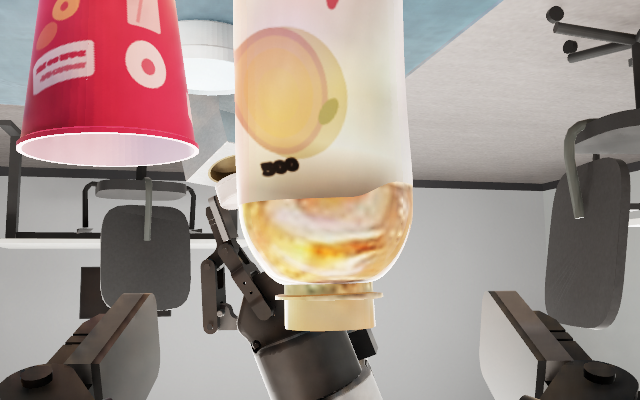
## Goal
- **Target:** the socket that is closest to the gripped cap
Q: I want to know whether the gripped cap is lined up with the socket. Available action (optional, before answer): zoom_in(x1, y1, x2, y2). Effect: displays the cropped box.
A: zoom_in(180, 140, 280, 240)
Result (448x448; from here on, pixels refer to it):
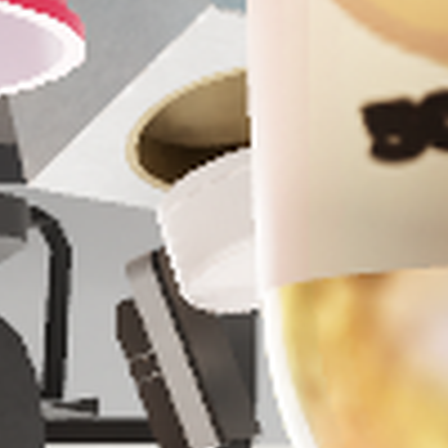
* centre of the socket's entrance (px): [244, 132]
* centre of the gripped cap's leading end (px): [260, 184]
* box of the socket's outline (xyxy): [135, 69, 351, 191]
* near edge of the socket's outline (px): [229, 75]
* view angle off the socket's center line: 59°
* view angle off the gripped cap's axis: 69°
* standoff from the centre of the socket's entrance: 10.2 mm
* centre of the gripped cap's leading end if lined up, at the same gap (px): [257, 179]
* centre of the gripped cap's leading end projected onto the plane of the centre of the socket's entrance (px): [248, 137]
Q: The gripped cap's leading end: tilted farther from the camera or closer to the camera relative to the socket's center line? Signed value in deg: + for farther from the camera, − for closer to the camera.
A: -9
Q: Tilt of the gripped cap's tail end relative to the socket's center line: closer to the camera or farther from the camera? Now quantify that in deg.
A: 9° farther
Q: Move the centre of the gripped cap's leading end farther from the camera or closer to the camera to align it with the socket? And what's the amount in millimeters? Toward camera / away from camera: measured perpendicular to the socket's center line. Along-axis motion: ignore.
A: 2.3 mm closer
